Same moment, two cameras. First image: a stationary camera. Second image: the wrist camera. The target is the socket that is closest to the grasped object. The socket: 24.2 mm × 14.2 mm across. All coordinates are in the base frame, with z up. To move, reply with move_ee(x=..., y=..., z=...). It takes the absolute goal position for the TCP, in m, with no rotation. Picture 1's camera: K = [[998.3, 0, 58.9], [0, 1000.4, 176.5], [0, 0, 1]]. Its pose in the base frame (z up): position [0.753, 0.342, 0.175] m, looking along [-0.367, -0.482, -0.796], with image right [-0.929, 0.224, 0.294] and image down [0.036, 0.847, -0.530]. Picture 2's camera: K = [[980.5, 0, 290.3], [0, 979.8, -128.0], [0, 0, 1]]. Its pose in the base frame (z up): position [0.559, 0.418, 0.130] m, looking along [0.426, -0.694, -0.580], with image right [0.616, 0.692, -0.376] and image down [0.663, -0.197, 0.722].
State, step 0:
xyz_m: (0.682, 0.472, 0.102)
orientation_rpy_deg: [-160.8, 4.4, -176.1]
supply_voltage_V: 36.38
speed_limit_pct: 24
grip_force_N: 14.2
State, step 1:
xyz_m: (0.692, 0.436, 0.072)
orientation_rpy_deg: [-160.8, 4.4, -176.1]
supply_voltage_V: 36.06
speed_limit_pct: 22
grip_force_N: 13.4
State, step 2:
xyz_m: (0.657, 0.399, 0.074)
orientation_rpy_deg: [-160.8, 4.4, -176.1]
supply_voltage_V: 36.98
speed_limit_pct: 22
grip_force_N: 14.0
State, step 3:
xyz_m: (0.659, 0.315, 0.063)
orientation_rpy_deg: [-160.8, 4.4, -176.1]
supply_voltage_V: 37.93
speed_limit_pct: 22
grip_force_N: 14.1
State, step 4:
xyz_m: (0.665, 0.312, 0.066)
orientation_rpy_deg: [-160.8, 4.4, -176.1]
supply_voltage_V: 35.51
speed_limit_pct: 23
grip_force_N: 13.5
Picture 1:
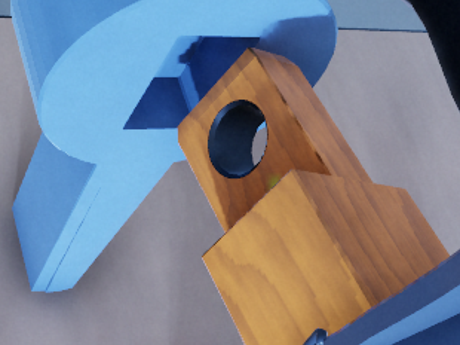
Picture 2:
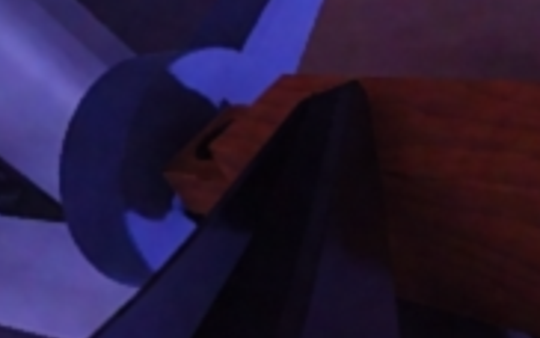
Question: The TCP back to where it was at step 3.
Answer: move_ee(x=0.659, y=0.315, z=0.063)

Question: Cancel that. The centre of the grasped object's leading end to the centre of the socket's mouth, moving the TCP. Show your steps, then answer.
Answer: Now at (0.665, 0.312, 0.066)
Move by (0.006, -0.002, -0.001)
x: 0.665 + 0.006 = 0.671
y: 0.312 - 0.002 = 0.310
z: 0.066 - 0.001 = 0.065
Answer: move_ee(x=0.671, y=0.310, z=0.065)
